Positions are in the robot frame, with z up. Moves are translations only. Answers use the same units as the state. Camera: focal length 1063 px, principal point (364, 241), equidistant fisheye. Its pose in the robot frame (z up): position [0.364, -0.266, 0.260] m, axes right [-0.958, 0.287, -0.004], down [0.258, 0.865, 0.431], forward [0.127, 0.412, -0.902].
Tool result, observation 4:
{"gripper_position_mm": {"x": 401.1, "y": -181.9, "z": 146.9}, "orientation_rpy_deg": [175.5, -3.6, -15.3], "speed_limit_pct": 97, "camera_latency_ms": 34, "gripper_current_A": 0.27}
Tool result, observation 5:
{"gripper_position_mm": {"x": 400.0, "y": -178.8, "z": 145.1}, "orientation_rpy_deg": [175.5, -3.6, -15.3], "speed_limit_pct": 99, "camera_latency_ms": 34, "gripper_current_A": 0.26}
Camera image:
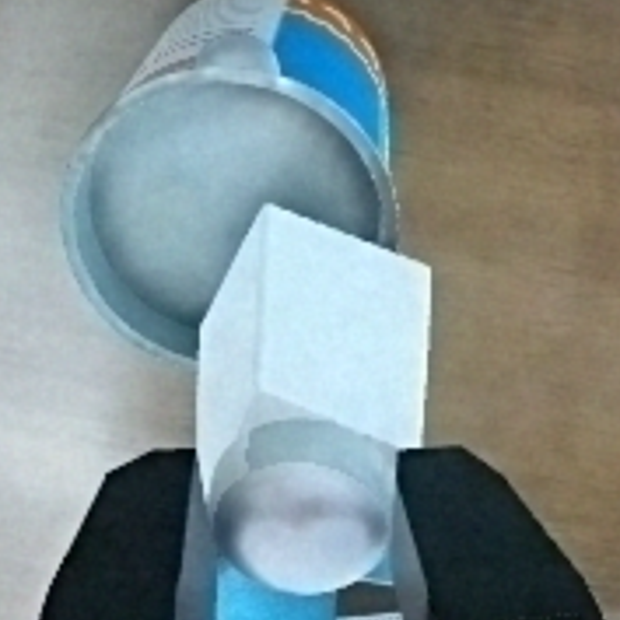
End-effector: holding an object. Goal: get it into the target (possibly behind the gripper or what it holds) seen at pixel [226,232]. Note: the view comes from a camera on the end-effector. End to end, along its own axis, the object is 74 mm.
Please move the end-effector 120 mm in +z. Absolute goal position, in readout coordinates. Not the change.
{"x": 400.0, "y": -178.8, "z": 265.1}
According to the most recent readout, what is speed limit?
99%
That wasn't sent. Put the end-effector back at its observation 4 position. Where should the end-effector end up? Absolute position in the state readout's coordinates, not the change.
{"x": 401.1, "y": -181.9, "z": 146.9}
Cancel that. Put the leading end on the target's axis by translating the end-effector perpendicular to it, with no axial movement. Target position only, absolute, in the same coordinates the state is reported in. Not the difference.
{"x": 412.4, "y": -197.3, "z": 145.1}
